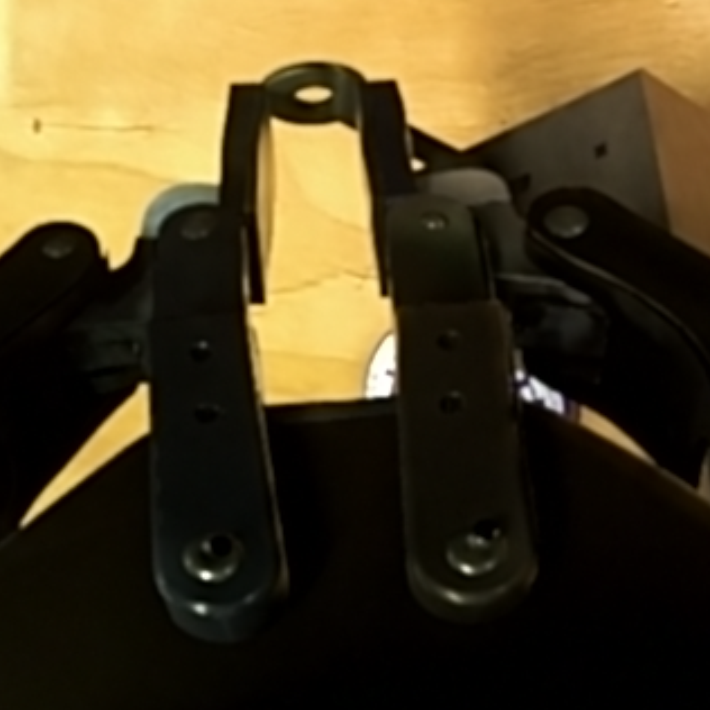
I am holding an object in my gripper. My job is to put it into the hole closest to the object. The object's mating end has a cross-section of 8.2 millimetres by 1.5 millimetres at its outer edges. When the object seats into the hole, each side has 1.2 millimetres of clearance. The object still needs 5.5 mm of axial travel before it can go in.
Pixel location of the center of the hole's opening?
[510, 189]

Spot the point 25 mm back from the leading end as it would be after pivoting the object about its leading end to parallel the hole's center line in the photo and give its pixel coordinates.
[387, 132]

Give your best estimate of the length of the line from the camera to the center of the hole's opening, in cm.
21.3 cm

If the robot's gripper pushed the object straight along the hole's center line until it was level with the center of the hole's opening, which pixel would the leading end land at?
[488, 179]

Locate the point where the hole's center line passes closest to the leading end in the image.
[493, 181]

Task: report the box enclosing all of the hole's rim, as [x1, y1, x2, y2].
[489, 173, 531, 204]

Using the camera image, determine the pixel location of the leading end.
[471, 172]

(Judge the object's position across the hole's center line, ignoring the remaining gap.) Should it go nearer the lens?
Yes

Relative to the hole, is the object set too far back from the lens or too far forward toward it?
Too far back from the lens, 6.4 mm.
